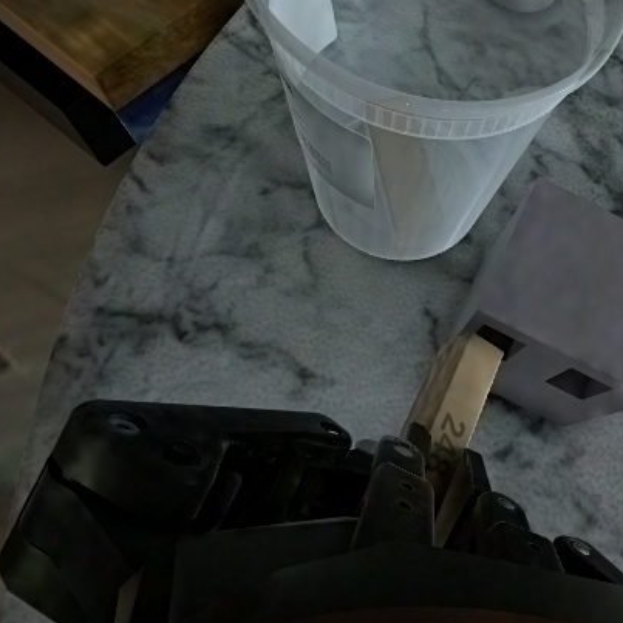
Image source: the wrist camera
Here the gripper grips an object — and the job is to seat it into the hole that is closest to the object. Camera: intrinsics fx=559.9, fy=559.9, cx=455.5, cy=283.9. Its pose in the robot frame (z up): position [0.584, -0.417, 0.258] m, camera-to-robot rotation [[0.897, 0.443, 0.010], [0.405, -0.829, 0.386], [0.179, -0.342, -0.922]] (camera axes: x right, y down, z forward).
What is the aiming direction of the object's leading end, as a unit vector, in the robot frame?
[0.00, 0.99, -0.10]
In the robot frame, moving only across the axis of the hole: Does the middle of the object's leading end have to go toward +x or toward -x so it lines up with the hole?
+x
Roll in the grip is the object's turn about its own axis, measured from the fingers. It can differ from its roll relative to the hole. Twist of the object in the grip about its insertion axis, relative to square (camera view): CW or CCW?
CW
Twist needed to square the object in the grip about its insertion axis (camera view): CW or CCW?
CCW
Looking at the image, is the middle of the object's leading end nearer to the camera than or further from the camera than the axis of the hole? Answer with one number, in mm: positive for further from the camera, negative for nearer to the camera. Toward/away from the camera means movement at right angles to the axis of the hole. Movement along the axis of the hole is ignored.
-0.5
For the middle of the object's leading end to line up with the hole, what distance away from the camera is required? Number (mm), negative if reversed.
0.5
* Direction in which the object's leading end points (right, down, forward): [0.39, -0.79, 0.48]
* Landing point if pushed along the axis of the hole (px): (476, 335)
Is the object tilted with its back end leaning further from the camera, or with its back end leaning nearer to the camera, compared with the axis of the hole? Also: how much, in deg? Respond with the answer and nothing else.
6° nearer
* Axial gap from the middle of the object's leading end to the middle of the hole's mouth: 5.3 mm
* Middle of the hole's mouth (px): (495, 343)
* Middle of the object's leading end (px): (471, 348)
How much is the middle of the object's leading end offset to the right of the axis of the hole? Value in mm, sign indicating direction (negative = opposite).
-7.2
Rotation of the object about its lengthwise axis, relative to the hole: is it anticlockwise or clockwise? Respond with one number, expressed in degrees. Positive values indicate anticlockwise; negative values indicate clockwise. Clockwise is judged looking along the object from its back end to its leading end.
-15
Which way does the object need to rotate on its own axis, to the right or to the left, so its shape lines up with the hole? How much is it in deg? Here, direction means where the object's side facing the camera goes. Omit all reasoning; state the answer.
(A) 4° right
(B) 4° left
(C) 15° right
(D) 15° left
D
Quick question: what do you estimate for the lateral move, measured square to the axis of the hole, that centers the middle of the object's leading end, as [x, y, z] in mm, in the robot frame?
[7.2, 0.0, 0.3]
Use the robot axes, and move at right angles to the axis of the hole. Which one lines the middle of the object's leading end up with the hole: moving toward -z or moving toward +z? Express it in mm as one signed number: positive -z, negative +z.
-0.3
